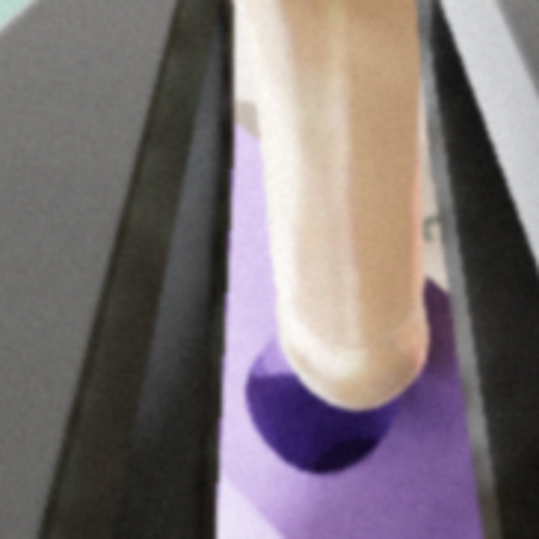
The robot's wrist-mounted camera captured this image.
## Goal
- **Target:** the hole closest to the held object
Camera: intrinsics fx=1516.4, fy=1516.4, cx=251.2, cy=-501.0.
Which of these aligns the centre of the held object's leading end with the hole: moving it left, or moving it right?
Left
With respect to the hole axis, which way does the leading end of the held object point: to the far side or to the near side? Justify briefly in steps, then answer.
Leading end at (352, 337)
30 mm back along its center line: (339, 136)
If it were straight, that would be at (291, 139)
The difference has a component of 11.8 px to the near side
At about 9.26 px/mm, that's 11.8 / 9.26 = 1.3 mm
Its rear end leans asin(1.3 / 30) = 2° that way, so its leading end points to the far side
=> Far side
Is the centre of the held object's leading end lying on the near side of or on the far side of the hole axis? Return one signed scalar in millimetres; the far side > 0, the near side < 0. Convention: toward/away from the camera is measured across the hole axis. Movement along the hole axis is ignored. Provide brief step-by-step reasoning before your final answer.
Leading end at (352, 337), hole at (321, 390)
Gap along the axis ≈ 1.5 mm
Pushed straight in, it lands at (355, 346)
Its miss has a component of 29.3 px to the far side
Scale that way ≈ 9.75 px/mm
Offset = 29.3 / 9.75 = 3.0 mm
=> 3.0
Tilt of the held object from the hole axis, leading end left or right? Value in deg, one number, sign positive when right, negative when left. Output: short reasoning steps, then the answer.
Leading end at (352, 337)
30 mm back along its center line: (339, 136)
If it were straight, that would be at (291, 139)
The difference has a component of 46.1 px right
At about 11.14 px/mm, that's 46.1 / 11.14 = 4.1 mm
Its rear end leans asin(4.1 / 30) = 8° that way, so its leading end points left
=> -8
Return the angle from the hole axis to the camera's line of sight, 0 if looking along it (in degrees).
32
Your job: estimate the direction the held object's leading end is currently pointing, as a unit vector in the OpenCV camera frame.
[0.07, 0.87, 0.49]
